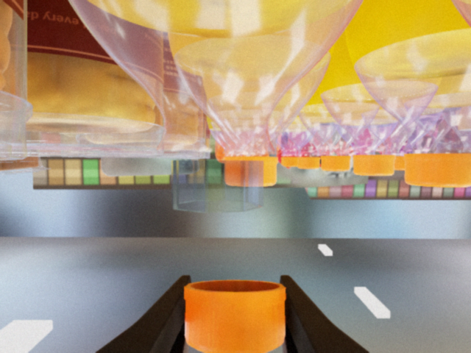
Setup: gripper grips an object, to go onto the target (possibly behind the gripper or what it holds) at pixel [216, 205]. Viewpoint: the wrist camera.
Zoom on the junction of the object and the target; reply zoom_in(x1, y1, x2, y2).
zoom_in(80, 110, 320, 350)
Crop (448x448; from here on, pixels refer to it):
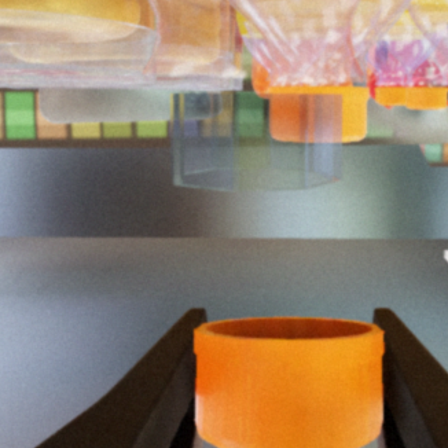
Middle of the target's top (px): (254, 177)
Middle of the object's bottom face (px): (289, 327)
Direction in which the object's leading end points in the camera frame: [0.00, -0.98, 0.20]
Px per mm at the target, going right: 6.6
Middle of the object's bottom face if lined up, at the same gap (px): (253, 348)
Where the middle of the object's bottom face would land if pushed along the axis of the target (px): (290, 170)
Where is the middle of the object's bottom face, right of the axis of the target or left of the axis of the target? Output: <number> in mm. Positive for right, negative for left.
+5.6
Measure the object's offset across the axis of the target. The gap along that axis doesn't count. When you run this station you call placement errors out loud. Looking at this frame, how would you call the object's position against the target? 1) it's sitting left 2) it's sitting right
2
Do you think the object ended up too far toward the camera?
No
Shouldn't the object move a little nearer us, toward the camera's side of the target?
Yes
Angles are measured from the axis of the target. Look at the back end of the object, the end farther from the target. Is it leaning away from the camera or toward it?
Toward it
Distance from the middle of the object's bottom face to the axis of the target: 10.0 mm
